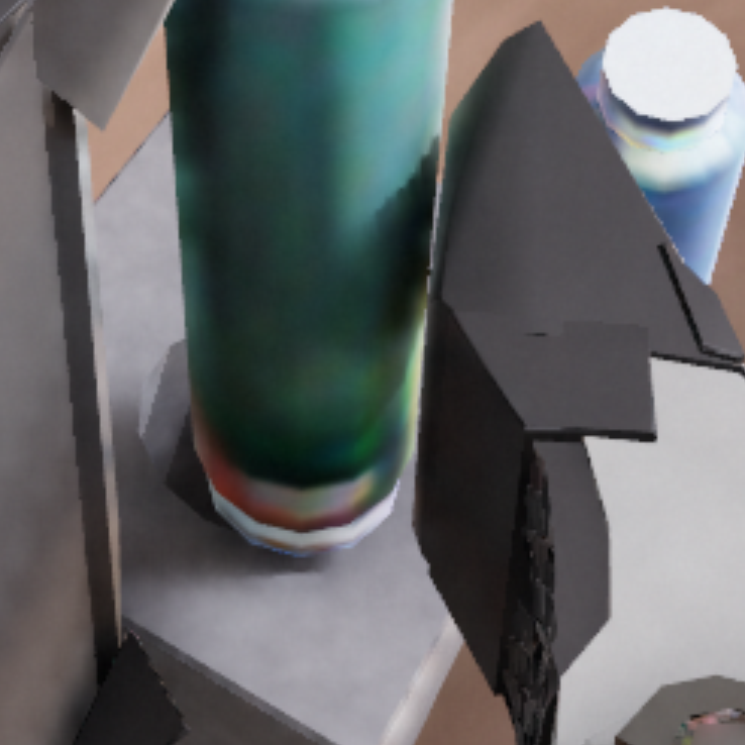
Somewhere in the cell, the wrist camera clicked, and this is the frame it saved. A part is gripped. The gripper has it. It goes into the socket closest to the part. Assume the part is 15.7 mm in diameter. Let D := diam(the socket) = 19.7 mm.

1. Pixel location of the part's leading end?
(303, 466)
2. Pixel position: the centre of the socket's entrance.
(266, 427)
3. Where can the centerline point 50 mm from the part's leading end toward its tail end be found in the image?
(306, 22)
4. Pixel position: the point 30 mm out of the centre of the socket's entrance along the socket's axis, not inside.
(361, 171)
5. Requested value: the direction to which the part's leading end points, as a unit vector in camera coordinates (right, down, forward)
[0.05, 0.62, 0.79]
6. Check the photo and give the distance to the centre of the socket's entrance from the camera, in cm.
16.8 cm
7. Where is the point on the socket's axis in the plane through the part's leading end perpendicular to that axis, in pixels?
(275, 403)
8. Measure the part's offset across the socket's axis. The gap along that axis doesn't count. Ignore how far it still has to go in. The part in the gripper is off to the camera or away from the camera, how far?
To the camera, 4 mm.
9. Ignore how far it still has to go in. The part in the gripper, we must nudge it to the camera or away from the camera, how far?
Away from the camera, 4 mm.
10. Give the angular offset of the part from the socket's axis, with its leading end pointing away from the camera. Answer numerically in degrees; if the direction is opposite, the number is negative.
8
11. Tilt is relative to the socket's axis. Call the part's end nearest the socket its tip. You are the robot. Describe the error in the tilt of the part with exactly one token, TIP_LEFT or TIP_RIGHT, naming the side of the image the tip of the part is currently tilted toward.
TIP_RIGHT
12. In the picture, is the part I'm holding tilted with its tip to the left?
No
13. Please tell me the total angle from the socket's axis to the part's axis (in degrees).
13 degrees
